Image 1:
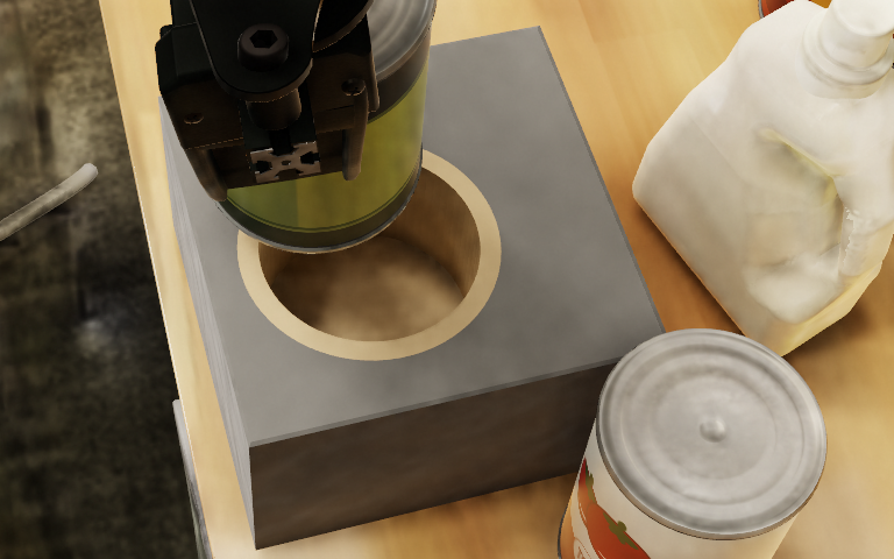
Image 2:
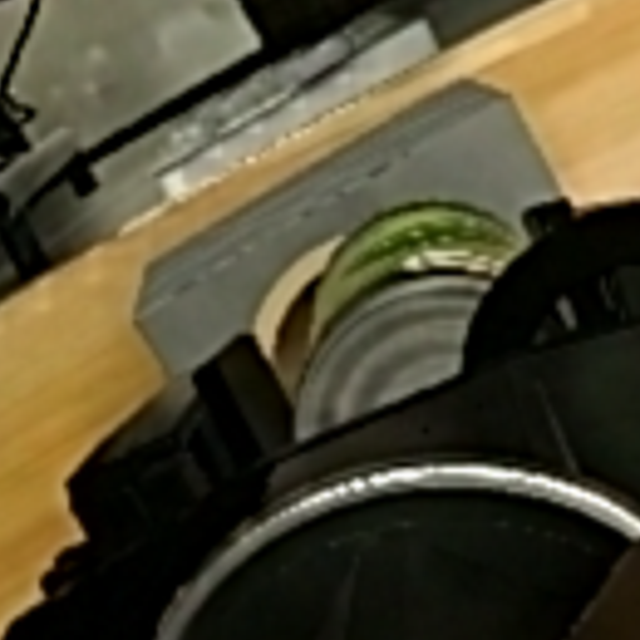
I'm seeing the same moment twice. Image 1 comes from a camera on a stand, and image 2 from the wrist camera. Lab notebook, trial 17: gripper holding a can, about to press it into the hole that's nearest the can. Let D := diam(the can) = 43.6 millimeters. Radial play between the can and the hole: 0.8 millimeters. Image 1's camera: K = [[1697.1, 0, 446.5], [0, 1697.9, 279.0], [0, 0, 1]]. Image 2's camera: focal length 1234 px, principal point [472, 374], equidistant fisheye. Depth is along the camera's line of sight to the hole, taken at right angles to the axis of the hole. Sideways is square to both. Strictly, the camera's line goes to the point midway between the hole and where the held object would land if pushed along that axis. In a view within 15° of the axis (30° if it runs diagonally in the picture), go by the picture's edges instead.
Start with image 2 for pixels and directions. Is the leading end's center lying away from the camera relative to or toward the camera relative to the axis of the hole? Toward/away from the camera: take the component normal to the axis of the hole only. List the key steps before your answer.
Image 2: leading end at [432, 312], hole at [384, 361]
Image 1: leading end at [312, 156], hole at [369, 245]
Let g be the gap along the axis, d the offset away from image 2's camera, and s the offset to the right in image 2
s ≈ 12.5 mm
In image 2 it looks -4.7 mm out along the axis: 0.32 g + 0.95 d - 0.08 s = -4.7
In image 1 it looks 16.9 mm out along the axis: 0.54 g + 0.22 d + 0.81 s = 16.9
Solving: g = 16.4 mm, d = -9.4 mm
Answer: Toward
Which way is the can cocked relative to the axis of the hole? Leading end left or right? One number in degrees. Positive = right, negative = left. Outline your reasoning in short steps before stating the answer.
Leading end at [432, 312]
30 mm back along its center line: [439, 362]
If it were straight, that would be at [463, 359]
The difference has a component of 22.4 px left
At about 6.18 px/mm, that's 22.4 / 6.18 = 3.6 mm
Its rear end leans asin(3.6 / 30) = 7° that way, so its leading end points right
Answer: +7
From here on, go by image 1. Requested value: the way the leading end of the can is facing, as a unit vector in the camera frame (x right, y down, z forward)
[-0.06, 0.41, 0.91]
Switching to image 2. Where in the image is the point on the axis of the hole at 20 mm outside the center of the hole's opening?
[398, 392]
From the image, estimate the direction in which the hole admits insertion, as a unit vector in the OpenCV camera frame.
[-0.20, -0.30, 0.93]
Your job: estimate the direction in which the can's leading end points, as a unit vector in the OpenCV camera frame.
[-0.07, -0.32, 0.94]
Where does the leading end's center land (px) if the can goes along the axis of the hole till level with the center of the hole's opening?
[418, 291]
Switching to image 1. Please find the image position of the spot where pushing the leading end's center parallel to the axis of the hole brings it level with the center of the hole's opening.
[312, 202]
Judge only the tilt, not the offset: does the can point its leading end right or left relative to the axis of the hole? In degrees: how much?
1 degree right
